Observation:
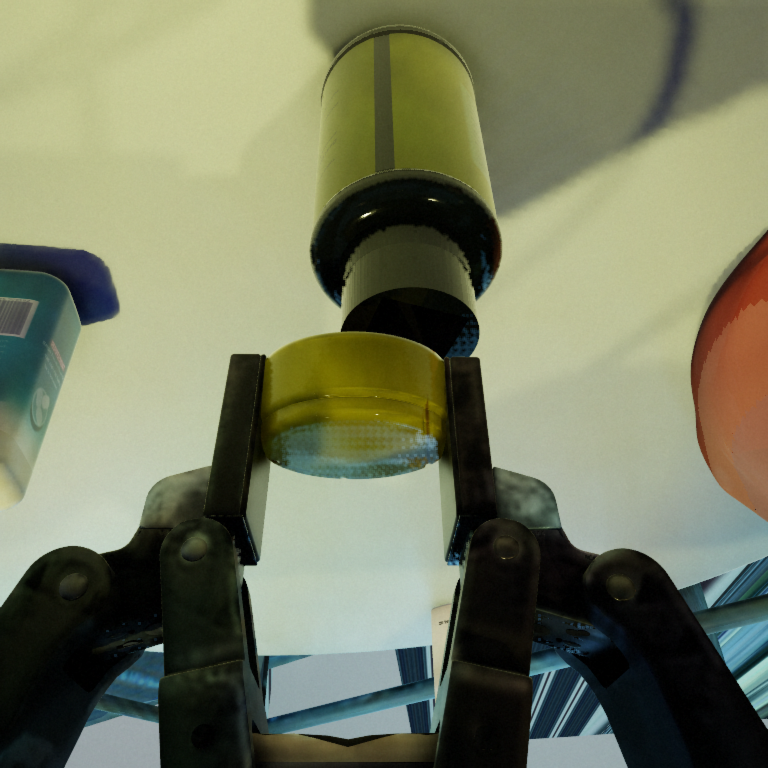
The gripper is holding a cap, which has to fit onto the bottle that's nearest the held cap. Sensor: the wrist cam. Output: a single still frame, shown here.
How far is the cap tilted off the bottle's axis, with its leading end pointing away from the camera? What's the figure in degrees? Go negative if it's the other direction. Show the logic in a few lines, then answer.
If it were straight, the cap would be seen about 51° from end-on
It's seen about 64° from end-on
Its tail end leans 64 - 51 = 13° away from the camera, so its leading end points toward the camera
Answer: -13

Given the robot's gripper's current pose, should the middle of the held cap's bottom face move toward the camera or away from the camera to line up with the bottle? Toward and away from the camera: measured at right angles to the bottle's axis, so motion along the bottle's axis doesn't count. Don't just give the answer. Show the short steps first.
Leading end at [354, 376], bottle at [409, 337]
Gap along the axis ≈ 15.3 mm
Pushed straight on, it lands at [355, 324]
Its miss has a component of 13.9 px toward the camera
Scale that way ≈ 2.95 px/mm
Offset = 13.9 / 2.95 = 4.7 mm
Answer: away

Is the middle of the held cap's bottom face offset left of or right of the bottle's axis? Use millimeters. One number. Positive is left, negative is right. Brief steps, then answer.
Leading end at [354, 376], bottle at [409, 337]
Gap along the axis ≈ 15.3 mm
Pushed straight on, it lands at [355, 324]
Its miss has a component of 53.9 px left
Scale that way ≈ 4.32 px/mm
Offset = 53.9 / 4.32 = 12.5 mm
Answer: 12.5
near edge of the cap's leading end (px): [349, 331]
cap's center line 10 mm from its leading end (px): [354, 420]
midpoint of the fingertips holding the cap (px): [355, 380]
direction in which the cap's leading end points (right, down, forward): [-0.01, -0.91, 0.42]
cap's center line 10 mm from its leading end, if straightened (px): [354, 414]
